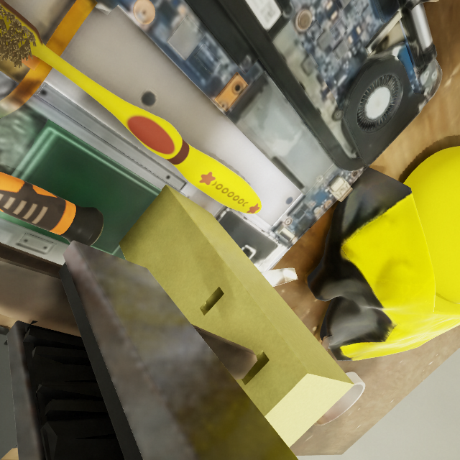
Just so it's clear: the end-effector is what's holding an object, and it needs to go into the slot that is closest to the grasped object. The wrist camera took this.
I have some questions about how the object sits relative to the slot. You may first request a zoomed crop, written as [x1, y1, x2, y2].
[200, 310, 300, 410]
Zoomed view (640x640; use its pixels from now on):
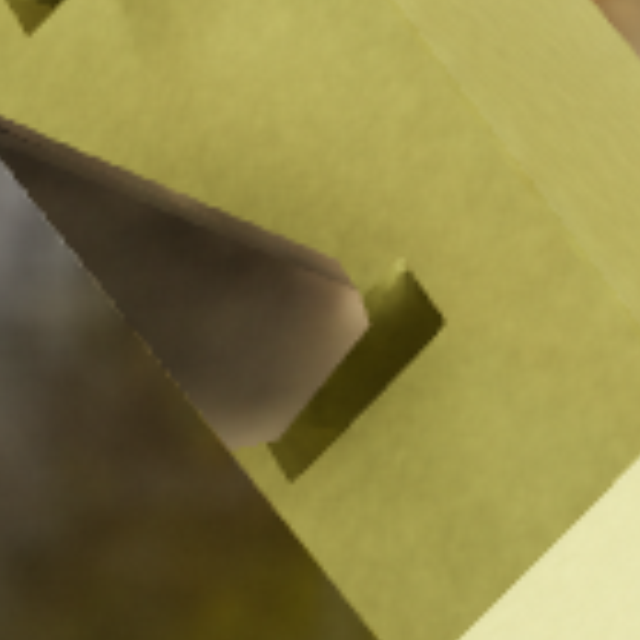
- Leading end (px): (314, 366)
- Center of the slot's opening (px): (346, 370)
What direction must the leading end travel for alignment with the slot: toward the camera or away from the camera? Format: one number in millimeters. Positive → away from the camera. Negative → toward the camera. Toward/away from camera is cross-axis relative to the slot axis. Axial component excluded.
+0.6
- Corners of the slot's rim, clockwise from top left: (401, 256), (448, 324), (291, 486), (249, 415)
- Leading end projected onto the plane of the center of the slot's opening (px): (356, 375)
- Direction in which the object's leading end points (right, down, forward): [0.67, 0.45, 0.59]
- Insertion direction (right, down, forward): [0.59, 0.39, 0.70]
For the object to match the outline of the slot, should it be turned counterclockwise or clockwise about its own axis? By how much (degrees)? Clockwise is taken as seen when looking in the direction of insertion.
5° clockwise
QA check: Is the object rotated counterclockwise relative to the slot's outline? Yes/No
Yes
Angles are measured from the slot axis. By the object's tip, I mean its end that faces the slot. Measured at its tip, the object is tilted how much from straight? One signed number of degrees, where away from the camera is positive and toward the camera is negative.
-8°
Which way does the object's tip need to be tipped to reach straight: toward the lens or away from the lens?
Away from the lens, by 8°.
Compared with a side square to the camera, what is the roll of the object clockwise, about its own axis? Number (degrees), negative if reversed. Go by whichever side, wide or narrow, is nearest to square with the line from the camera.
+30
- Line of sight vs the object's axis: 42°
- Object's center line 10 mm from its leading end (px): (173, 316)
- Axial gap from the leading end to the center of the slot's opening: 3.7 mm
